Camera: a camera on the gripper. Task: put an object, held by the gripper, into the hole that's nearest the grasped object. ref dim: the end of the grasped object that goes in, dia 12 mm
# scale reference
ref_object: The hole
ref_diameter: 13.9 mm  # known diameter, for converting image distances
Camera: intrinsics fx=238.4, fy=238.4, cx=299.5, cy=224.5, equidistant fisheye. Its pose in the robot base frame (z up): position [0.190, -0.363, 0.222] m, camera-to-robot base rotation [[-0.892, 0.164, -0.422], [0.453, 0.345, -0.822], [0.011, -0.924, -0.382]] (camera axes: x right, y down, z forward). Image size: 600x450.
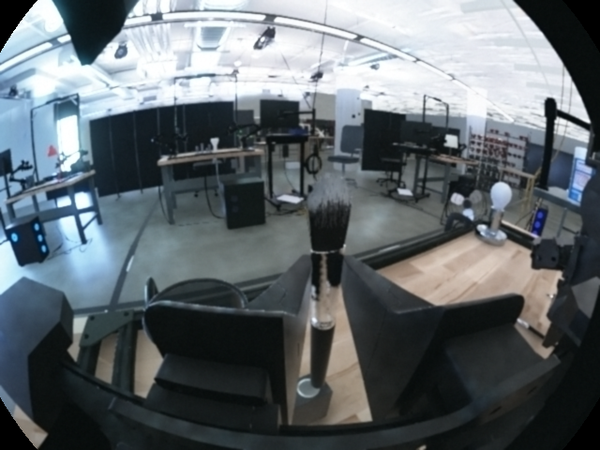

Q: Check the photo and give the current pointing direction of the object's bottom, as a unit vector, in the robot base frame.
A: [-0.02, -0.01, -1.00]

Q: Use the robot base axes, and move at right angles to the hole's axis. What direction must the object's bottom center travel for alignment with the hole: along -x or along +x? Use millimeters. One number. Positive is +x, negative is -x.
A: +6.1
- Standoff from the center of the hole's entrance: 2.0 mm
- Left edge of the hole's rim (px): (298, 387)

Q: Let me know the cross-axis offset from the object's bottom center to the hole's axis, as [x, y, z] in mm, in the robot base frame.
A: [6.1, -2.0, 0.0]
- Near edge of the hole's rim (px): (307, 395)

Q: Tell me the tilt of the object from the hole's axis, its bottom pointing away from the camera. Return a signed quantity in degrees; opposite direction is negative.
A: +1

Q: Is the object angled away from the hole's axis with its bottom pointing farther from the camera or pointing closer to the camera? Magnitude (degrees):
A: 1 degree farther
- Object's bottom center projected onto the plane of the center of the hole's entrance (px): (316, 386)
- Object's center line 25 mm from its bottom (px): (318, 368)

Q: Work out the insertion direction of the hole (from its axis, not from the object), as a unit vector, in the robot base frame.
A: [0.00, 0.00, -1.00]

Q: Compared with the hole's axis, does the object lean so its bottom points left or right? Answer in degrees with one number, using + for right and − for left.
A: +1

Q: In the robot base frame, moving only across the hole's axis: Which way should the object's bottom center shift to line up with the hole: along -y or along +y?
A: -y
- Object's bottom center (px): (317, 385)
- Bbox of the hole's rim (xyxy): [299, 380, 317, 395]

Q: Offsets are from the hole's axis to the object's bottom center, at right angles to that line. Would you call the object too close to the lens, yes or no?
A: No

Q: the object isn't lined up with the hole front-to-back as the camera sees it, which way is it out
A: back, away from the camera
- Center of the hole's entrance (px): (308, 387)
